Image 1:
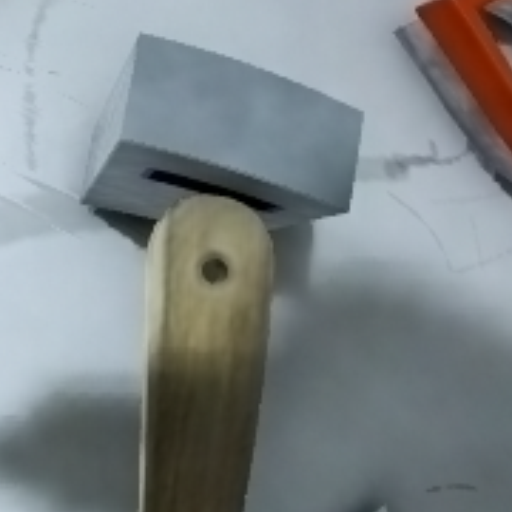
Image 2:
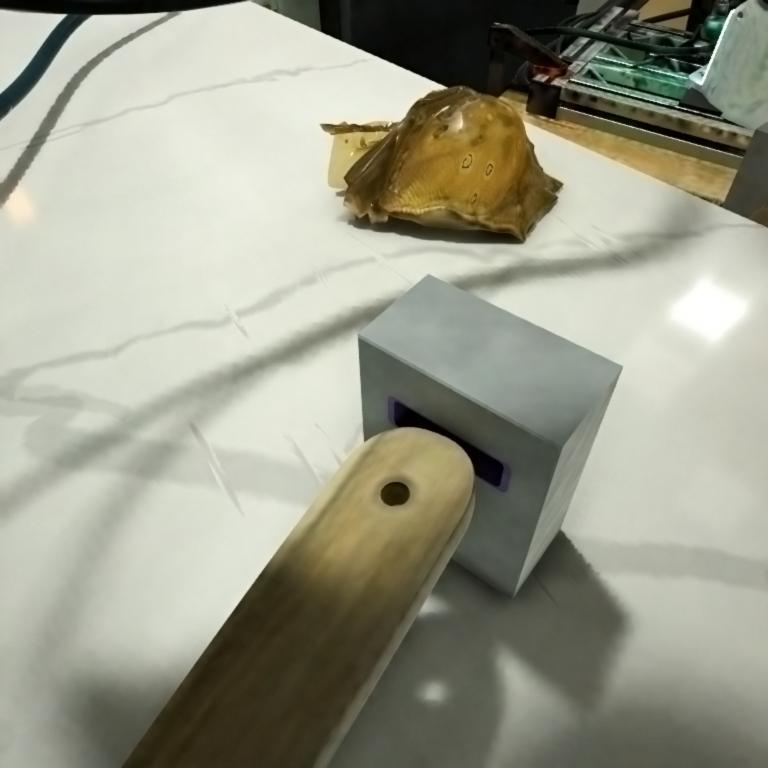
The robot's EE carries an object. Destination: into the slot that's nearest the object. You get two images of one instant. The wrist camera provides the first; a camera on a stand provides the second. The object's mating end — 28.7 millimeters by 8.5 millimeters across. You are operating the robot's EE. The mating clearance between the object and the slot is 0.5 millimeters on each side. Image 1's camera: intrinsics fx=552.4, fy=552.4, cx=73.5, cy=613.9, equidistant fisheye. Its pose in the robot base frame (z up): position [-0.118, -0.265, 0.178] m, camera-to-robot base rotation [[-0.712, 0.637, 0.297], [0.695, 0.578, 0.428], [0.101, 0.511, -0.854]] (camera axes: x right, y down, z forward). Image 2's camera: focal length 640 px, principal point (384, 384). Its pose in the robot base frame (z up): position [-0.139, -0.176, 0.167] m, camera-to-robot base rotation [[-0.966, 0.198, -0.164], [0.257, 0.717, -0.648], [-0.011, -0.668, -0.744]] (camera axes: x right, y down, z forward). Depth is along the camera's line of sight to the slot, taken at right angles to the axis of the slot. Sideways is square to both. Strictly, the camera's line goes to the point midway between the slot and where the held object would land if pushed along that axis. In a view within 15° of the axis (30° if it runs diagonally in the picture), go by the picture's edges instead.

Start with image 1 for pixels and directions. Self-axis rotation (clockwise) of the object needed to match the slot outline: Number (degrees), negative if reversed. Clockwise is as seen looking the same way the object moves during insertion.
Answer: 5
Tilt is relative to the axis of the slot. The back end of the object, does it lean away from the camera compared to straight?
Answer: Yes
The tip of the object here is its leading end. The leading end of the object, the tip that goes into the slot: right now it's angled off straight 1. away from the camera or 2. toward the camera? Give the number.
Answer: 2
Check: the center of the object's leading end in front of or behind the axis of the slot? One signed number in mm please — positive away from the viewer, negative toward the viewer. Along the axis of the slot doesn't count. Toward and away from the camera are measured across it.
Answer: -2.5
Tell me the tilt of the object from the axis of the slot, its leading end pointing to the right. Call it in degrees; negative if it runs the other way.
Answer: -8
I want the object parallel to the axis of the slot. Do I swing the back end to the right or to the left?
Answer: left
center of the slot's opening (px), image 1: (213, 190)
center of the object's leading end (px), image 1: (213, 197)
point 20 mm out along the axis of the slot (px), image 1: (198, 267)
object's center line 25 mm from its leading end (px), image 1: (208, 299)
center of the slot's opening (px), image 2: (445, 443)
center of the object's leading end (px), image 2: (438, 443)
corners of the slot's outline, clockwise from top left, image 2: (394, 399), (504, 464), (499, 489), (394, 424)
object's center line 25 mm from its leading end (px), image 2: (381, 530)
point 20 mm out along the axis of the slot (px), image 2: (391, 503)
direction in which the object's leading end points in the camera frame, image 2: [0.51, -0.65, 0.57]
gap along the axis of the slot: 2.5 mm
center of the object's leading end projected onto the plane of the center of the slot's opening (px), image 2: (444, 435)
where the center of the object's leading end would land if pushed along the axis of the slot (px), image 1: (215, 188)
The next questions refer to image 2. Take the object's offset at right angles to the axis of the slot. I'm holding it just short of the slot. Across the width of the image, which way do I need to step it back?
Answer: To the right.
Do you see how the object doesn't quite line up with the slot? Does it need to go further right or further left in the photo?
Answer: It needs to go further right.
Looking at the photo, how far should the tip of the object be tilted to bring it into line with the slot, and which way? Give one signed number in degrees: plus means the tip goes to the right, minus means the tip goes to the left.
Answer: 8°
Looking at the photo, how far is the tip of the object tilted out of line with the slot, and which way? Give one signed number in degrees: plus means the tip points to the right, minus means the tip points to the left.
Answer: -8°
